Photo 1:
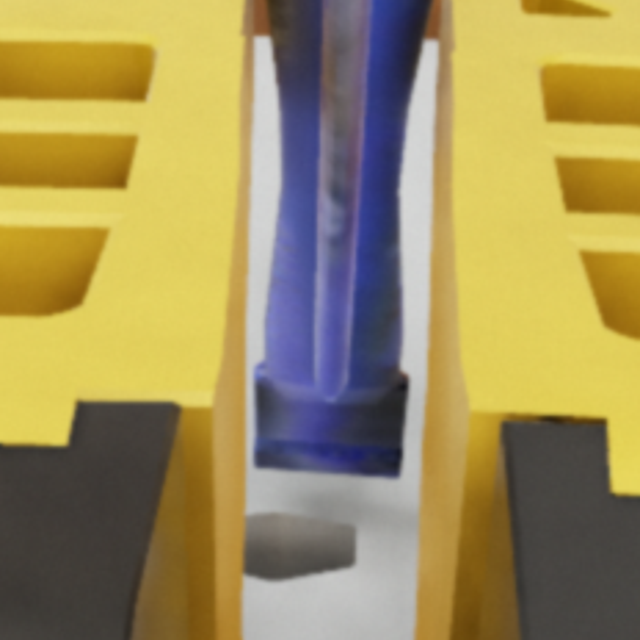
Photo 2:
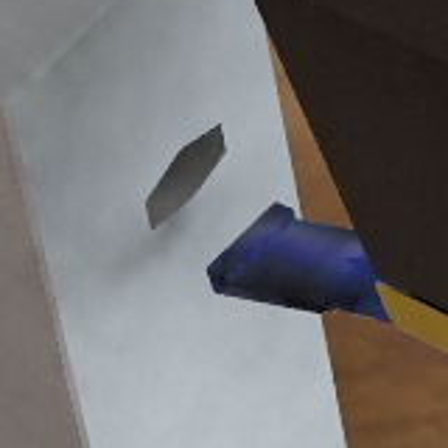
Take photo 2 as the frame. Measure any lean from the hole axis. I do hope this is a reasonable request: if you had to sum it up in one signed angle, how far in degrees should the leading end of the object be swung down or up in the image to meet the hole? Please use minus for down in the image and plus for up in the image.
+5°
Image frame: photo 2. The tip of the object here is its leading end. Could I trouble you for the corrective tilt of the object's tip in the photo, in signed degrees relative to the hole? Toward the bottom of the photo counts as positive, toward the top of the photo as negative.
-5°
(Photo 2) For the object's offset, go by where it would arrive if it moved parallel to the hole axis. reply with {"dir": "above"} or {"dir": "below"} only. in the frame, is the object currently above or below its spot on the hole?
{"dir": "below"}
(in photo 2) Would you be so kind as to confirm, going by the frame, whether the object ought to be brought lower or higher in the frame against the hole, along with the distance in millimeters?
Higher, 4.7 mm
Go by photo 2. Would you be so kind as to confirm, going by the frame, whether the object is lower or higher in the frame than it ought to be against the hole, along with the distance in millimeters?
Lower, 4.7 mm
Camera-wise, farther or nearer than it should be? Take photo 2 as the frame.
Nearer
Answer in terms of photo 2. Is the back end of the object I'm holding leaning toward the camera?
Yes.
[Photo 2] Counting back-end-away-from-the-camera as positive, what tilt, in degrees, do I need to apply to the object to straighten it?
7 degrees
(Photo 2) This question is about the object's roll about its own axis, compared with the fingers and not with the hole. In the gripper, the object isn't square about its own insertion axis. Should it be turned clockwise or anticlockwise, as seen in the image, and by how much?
anticlockwise, 2°
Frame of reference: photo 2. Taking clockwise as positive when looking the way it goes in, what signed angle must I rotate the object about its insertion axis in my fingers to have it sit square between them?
-2°
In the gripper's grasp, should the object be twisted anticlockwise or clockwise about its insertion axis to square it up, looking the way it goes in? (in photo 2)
Anticlockwise
